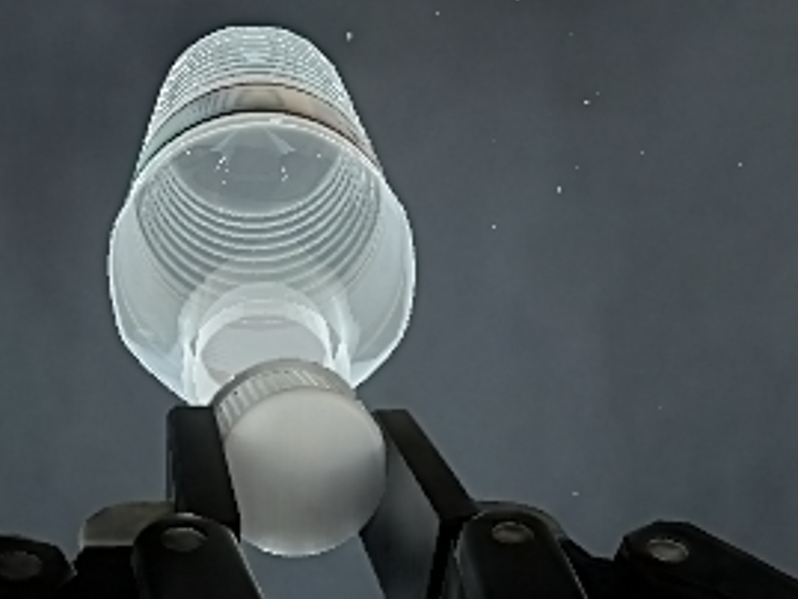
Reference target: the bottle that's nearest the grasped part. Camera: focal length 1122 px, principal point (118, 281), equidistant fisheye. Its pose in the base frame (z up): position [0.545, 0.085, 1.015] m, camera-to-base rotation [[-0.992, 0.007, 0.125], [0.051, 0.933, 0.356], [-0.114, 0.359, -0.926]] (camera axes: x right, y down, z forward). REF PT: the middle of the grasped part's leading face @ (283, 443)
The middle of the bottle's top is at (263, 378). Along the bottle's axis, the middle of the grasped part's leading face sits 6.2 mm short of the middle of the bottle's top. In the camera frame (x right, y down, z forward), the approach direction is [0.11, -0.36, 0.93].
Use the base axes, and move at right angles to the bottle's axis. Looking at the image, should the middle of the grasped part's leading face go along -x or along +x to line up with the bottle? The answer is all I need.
+x
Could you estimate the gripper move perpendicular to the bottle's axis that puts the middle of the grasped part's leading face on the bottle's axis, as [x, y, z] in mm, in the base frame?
[3.0, -8.1, 0.0]
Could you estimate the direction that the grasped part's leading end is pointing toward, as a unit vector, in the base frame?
[0.16, 0.22, -0.96]
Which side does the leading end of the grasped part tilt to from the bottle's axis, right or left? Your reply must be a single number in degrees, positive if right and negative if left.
-10
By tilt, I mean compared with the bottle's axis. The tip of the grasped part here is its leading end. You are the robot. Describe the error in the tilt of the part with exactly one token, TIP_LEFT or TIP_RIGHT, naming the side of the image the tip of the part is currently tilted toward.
TIP_LEFT
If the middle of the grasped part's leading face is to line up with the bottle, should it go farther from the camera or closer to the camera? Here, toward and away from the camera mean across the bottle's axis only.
closer
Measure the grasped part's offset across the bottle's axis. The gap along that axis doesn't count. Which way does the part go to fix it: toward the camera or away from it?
Toward the camera, 8.2 mm.
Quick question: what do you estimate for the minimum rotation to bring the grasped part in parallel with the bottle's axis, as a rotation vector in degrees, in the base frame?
[-13, 9, 0]
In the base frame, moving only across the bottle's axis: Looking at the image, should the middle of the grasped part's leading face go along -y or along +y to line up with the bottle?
-y
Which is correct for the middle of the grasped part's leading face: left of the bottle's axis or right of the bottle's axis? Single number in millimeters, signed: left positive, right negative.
-2.8
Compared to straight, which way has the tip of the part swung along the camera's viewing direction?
Away from the camera
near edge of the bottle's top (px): (261, 312)
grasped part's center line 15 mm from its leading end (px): (301, 472)
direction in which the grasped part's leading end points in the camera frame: [-0.04, -0.14, 0.99]
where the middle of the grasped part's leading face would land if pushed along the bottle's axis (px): (282, 424)
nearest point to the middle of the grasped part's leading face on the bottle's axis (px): (263, 396)
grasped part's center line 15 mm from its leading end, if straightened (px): (284, 494)
